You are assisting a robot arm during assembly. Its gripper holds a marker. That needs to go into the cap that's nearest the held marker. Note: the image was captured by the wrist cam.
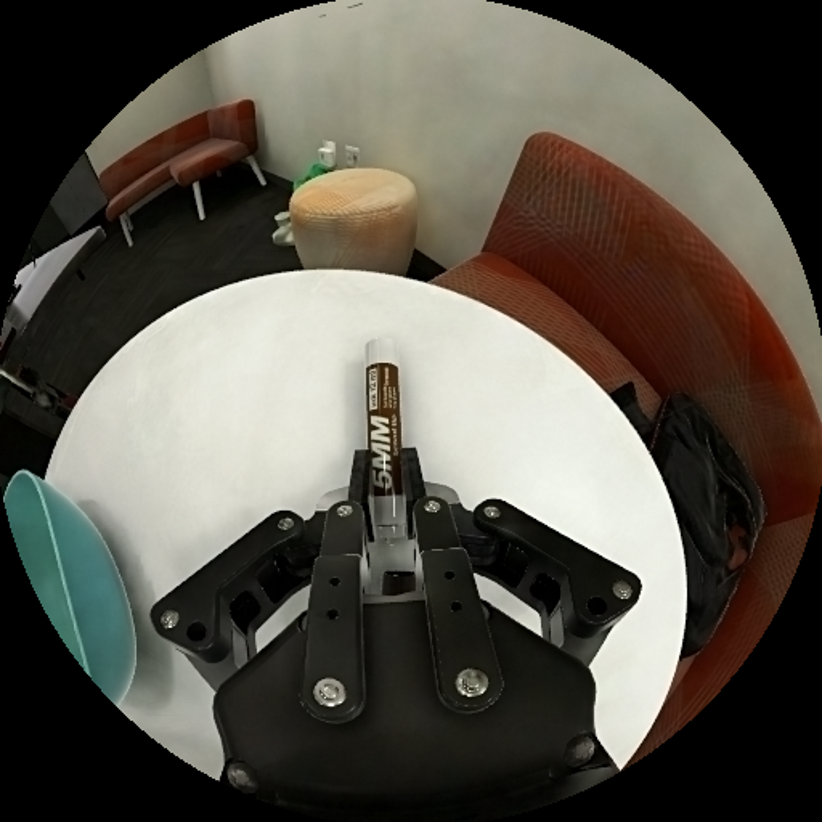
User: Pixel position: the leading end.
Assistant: (390, 545)
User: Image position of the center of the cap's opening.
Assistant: (399, 573)
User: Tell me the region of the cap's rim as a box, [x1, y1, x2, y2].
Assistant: [384, 570, 415, 575]
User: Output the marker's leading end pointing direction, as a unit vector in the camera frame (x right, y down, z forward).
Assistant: [0.07, 0.94, -0.33]
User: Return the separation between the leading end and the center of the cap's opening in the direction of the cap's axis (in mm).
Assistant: 13.7 mm
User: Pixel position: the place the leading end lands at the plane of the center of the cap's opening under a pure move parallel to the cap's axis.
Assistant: (389, 573)
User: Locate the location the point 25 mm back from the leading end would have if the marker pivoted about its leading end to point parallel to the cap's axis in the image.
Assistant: (393, 491)
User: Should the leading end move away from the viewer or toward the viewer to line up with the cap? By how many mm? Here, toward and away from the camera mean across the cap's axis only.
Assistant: Can't tell exactly from this view: somewhere between 1.0 mm toward and 19.0 mm away. I'd look again from closer, or from another side.
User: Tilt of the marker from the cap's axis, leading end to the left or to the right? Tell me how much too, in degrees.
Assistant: Right, 5.9 deg
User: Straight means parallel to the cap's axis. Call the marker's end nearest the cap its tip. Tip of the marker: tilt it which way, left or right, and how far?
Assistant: 5.9° to the left
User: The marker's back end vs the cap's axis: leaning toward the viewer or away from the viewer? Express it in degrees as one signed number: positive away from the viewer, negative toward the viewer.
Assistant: -3.0
